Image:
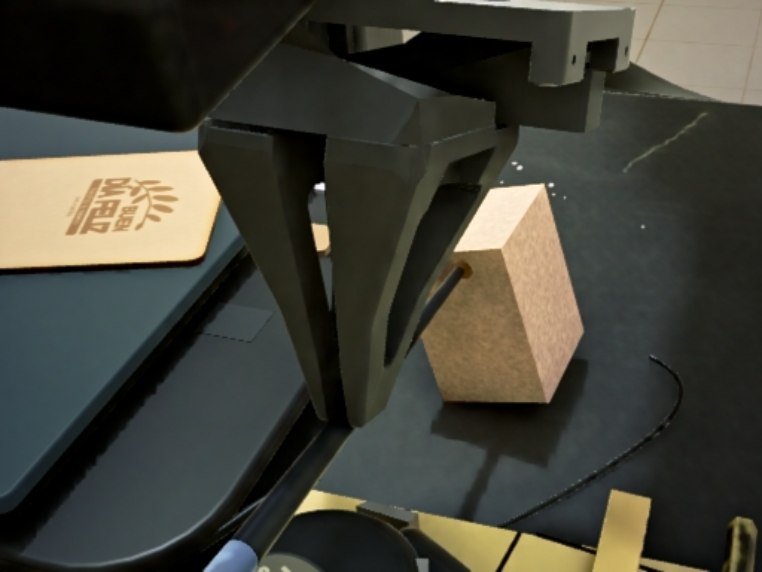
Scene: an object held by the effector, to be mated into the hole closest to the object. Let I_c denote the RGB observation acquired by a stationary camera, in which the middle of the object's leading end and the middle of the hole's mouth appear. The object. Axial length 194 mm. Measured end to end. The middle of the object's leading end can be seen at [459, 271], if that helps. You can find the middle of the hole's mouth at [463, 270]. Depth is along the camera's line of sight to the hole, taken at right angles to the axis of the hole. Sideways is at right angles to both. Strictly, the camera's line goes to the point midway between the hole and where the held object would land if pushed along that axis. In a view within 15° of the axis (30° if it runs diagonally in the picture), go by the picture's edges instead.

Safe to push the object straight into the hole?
Not yet. Tilt the object's back end 4 degrees farther from the camera, pivoting on its leading end. Then push it straight in.
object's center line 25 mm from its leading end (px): [427, 312]
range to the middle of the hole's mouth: 31.9 cm
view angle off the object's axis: 36 degrees
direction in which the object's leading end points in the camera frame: [0.42, -0.47, 0.77]
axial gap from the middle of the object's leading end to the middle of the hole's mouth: 1.2 mm
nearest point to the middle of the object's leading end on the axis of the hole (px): [461, 272]
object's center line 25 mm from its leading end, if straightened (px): [427, 317]
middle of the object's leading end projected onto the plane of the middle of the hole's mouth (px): [461, 269]
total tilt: 4 degrees
